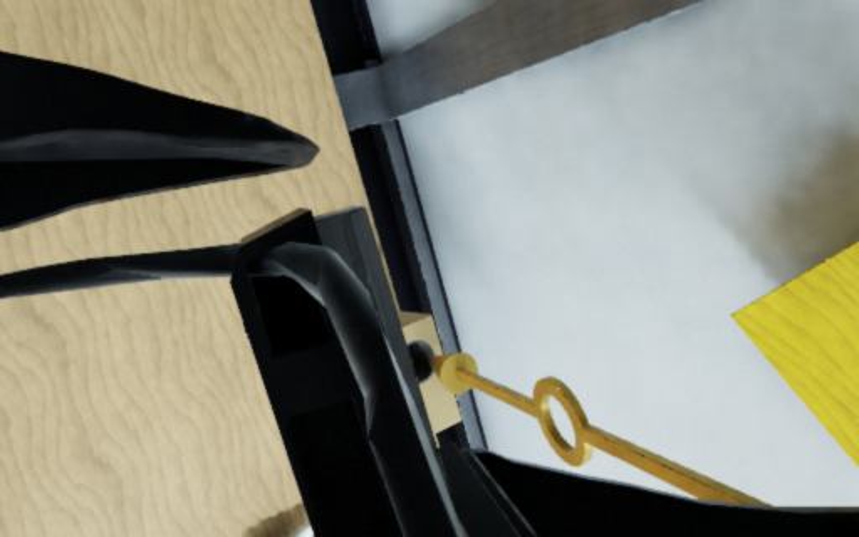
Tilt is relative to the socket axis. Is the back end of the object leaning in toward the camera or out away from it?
toward
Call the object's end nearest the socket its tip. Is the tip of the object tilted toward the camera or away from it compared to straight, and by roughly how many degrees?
Away from the camera, 8°
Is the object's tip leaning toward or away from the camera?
It's leaning away from the camera.
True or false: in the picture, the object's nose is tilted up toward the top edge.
True
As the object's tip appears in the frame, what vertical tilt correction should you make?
Tip tilted down
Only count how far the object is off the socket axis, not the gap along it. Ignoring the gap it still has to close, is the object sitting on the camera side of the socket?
No
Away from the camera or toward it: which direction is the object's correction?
Toward the camera.
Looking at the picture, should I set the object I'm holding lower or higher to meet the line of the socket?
lower
